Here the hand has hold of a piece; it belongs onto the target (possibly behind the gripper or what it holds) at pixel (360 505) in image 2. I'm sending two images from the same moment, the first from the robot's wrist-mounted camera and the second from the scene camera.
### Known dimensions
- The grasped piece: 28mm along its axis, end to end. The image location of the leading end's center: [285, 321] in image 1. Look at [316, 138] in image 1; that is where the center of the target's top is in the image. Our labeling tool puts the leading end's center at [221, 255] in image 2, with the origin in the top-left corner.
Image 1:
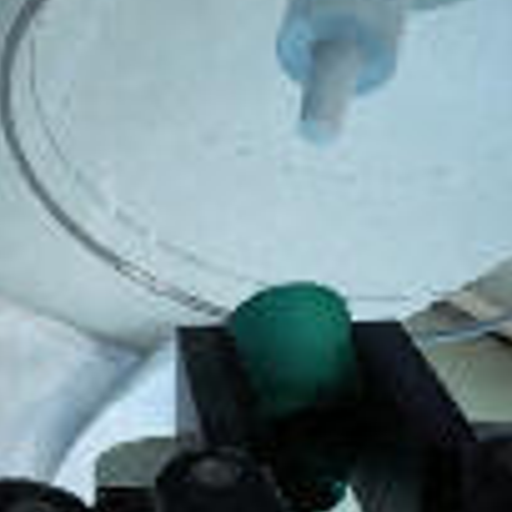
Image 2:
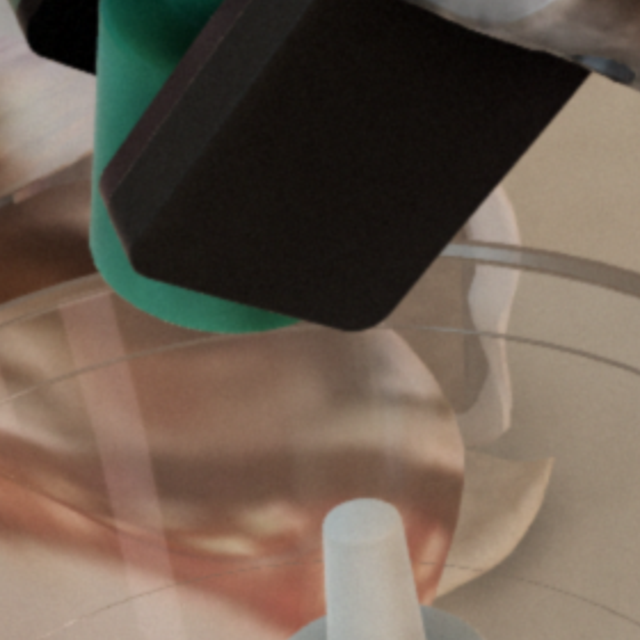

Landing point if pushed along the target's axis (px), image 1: [317, 178]
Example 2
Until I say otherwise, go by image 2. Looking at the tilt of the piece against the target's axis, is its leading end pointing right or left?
Left
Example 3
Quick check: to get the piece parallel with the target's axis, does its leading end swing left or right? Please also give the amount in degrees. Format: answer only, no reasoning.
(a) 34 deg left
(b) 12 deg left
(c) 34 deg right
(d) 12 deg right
d
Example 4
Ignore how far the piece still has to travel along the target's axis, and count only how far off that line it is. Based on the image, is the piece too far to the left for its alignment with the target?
Yes
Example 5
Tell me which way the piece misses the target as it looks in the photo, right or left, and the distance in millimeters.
Left, 7.9 millimeters
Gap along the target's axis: 25.0 mm
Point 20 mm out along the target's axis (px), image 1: [289, 254]
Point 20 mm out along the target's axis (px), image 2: [336, 276]
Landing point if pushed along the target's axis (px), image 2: [260, 547]
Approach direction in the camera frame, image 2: [0.16, 0.81, 0.56]
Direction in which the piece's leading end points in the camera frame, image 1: [-0.01, -0.78, 0.62]
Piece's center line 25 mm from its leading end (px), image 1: [304, 479]
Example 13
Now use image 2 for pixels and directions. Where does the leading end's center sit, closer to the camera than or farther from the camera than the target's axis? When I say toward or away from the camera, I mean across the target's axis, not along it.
Closer
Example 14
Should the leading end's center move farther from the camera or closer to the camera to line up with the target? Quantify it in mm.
Farther, 3.9 mm
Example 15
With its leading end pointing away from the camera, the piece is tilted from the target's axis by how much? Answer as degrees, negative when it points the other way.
12
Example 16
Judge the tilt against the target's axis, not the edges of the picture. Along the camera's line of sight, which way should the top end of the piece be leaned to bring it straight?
Away from the camera
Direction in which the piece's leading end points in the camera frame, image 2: [-0.05, 0.68, 0.73]
